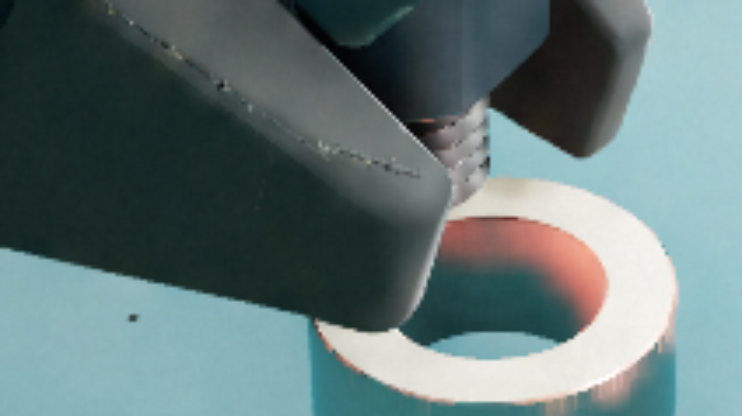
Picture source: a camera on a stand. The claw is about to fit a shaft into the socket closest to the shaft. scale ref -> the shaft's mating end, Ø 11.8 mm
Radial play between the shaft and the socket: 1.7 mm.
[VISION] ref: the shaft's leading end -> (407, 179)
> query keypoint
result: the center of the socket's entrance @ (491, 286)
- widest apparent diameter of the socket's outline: 227 px
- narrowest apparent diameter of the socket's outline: 139 px
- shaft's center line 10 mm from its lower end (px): (403, 58)
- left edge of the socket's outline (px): (376, 290)
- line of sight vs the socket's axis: 52°
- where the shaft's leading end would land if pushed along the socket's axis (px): (410, 241)
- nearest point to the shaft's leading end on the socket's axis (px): (489, 224)
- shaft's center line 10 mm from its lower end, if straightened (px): (402, 58)

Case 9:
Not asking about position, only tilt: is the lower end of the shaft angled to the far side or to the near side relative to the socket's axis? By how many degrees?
0°

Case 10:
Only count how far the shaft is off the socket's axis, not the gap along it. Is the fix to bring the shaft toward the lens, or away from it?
Toward the lens, 5.3 mm.

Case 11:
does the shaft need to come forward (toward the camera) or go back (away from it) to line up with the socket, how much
forward, 5.3 mm

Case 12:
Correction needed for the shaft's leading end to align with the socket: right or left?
right
